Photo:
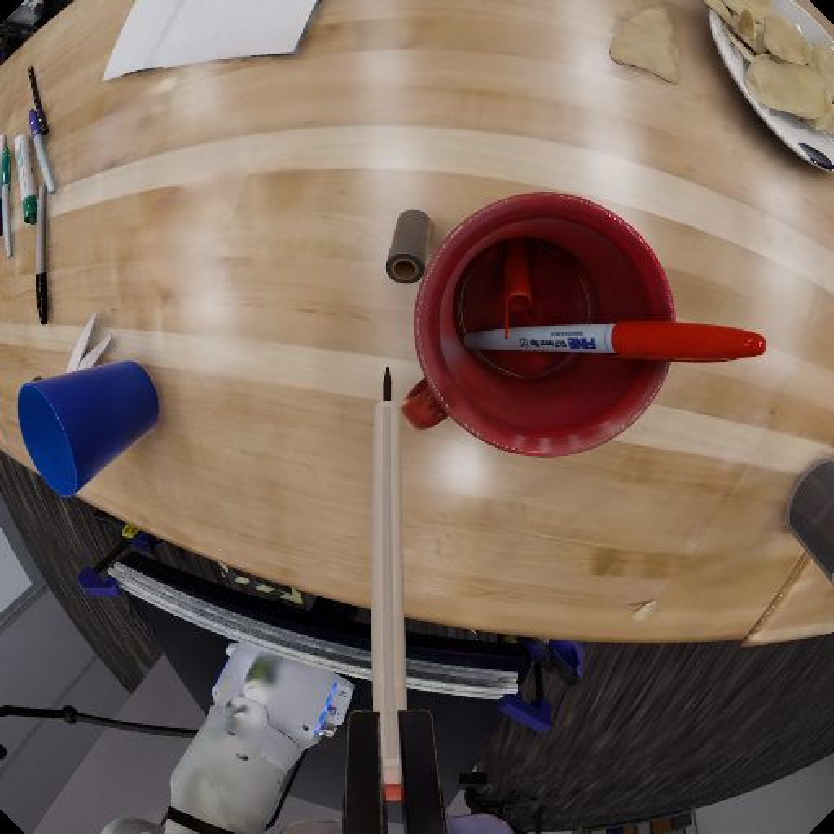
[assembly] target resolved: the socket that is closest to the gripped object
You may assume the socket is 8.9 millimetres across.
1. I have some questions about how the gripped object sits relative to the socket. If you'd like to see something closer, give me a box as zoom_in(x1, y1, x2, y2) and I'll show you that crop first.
zoom_in(320, 230, 570, 480)
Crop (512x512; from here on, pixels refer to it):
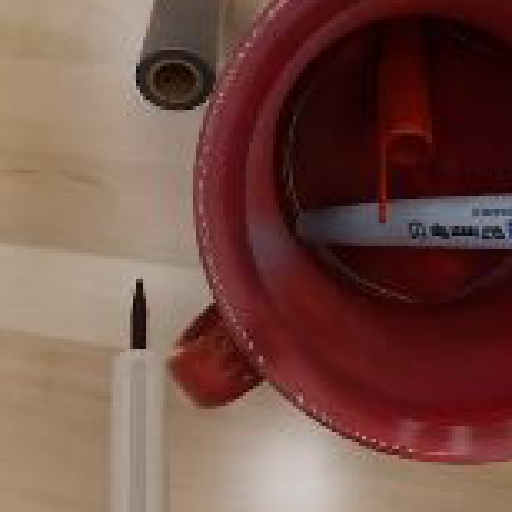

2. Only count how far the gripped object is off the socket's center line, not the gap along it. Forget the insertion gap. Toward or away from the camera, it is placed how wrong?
Too far away from the camera

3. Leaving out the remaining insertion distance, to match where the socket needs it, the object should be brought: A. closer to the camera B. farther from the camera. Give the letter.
A

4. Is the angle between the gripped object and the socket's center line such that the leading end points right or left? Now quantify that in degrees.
7° left

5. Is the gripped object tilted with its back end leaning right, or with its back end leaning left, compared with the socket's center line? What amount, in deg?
7° right

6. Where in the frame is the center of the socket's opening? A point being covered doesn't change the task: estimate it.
x=174, y=81

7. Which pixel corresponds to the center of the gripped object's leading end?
x=139, y=279

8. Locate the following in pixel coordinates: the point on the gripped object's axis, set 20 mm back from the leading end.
x=138, y=387

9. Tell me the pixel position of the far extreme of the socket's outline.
x=171, y=97

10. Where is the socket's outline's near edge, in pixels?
x=178, y=63

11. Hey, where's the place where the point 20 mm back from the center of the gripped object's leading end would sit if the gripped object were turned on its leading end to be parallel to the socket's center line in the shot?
x=121, y=385

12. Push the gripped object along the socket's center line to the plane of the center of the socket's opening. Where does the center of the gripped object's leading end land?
x=174, y=88

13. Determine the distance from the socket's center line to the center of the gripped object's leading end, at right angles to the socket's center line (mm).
2.0
